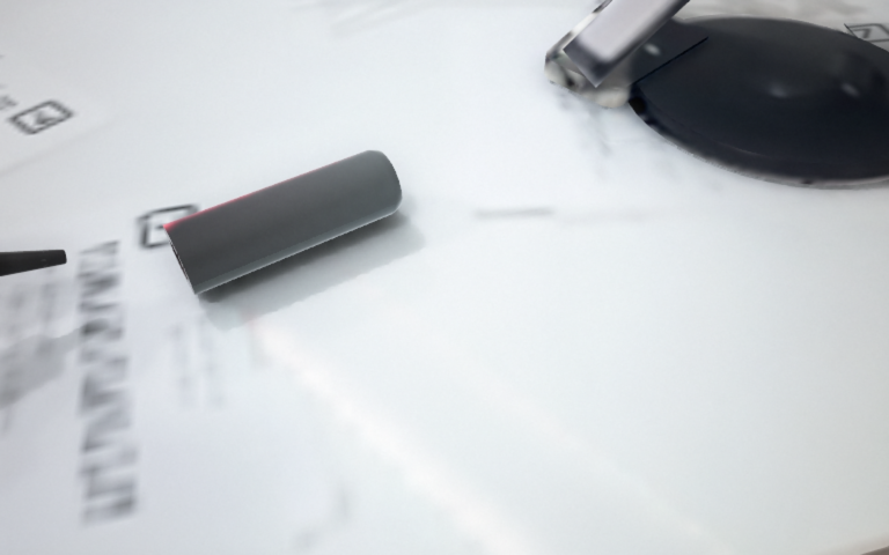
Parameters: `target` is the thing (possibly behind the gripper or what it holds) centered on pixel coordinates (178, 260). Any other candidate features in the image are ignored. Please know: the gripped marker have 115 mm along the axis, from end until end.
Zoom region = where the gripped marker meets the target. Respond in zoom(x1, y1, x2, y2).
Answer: zoom(0, 50, 310, 360)
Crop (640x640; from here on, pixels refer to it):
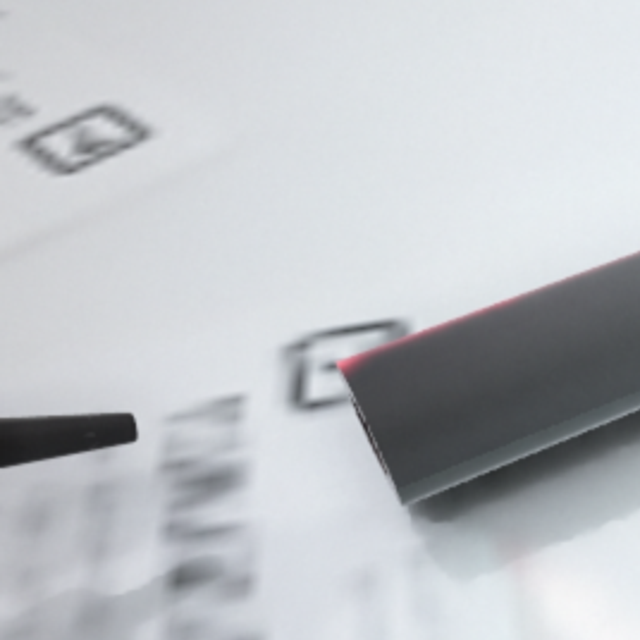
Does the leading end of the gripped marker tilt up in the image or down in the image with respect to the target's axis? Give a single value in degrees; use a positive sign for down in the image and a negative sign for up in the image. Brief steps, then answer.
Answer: Leading end at (135, 427)
10 mm back along its center line: (10, 442)
If it were straight, that would be at (21, 468)
The difference has a component of 28.2 px up in the image
At about 11.37 px/mm, that's 28.2 / 11.37 = 2.5 mm
Its back end leans asin(2.5 / 10) = 14° that way, so its leading end points down in the image
Answer: 14
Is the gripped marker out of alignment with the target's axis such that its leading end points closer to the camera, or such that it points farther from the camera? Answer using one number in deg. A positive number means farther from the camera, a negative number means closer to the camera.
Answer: 12
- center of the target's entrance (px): (368, 435)
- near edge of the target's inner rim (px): (371, 435)
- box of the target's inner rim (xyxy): [349, 392, 388, 477]
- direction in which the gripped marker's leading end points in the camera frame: [0.80, -0.15, 0.58]
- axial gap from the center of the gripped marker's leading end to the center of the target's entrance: 18.4 mm
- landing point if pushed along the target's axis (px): (330, 355)
